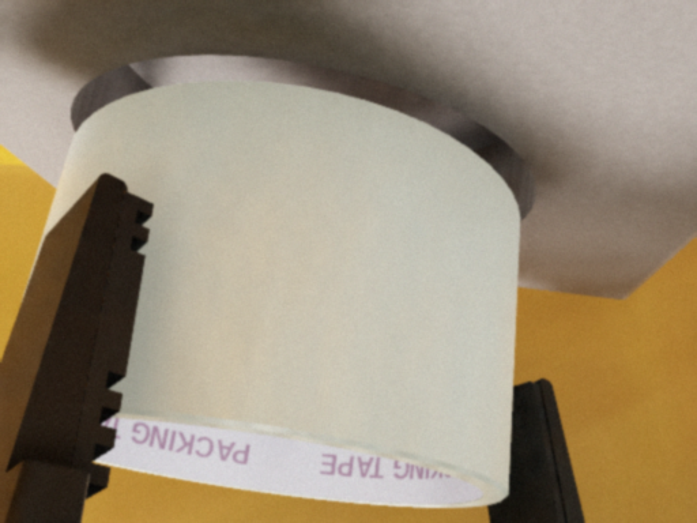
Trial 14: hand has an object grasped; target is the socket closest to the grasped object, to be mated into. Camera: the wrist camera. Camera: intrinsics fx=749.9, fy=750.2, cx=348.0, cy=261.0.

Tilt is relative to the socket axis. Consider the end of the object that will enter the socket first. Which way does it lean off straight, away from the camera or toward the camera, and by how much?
Away from the camera, 7°

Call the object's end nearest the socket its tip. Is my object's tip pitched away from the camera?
Yes.

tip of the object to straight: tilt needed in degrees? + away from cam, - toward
-7°

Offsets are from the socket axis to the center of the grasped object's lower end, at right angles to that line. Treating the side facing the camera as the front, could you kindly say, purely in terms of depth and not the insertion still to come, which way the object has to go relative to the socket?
Toward the back

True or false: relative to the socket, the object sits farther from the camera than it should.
False

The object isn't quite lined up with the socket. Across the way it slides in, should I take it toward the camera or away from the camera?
away
